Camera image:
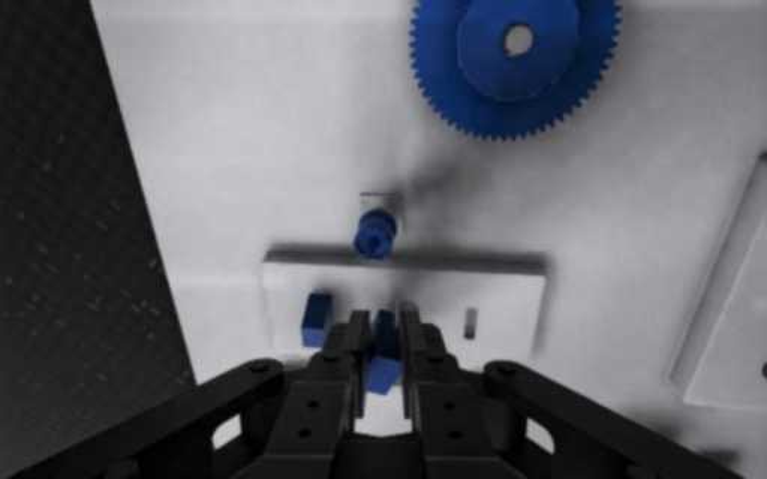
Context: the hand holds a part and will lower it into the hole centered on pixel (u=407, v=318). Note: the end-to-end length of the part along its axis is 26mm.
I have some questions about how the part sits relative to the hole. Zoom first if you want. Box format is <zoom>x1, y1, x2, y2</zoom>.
<zoom>300, 240, 450, 390</zoom>
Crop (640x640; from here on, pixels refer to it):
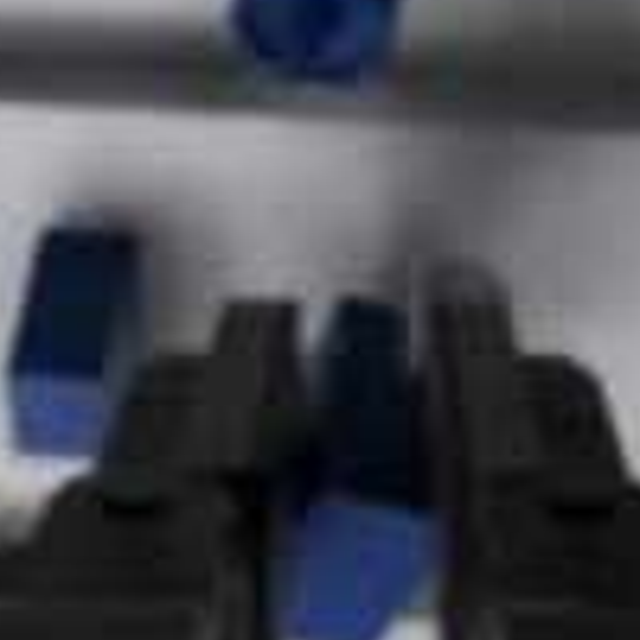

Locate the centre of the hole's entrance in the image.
[460, 333]

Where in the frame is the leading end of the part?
[350, 359]

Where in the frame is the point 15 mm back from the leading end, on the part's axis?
[347, 481]

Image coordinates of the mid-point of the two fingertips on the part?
[364, 436]

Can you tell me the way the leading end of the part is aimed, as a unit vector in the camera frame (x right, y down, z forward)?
[0.01, -0.58, 0.81]

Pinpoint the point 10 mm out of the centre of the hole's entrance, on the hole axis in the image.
[454, 397]

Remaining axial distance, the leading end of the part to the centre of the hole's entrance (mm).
6 mm

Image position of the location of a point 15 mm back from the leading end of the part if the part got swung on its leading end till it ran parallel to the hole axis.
[331, 462]

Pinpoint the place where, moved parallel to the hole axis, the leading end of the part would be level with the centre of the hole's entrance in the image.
[357, 320]

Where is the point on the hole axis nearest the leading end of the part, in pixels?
[456, 373]

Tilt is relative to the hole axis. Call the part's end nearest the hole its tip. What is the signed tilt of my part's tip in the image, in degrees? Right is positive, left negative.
-6.3°

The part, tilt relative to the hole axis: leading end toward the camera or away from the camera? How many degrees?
8.2 degrees toward

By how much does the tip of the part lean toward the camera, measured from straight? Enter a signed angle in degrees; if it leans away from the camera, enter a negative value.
8.2°

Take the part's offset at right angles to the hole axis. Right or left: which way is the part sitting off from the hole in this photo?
left

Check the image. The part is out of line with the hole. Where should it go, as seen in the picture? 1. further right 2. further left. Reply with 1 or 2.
1
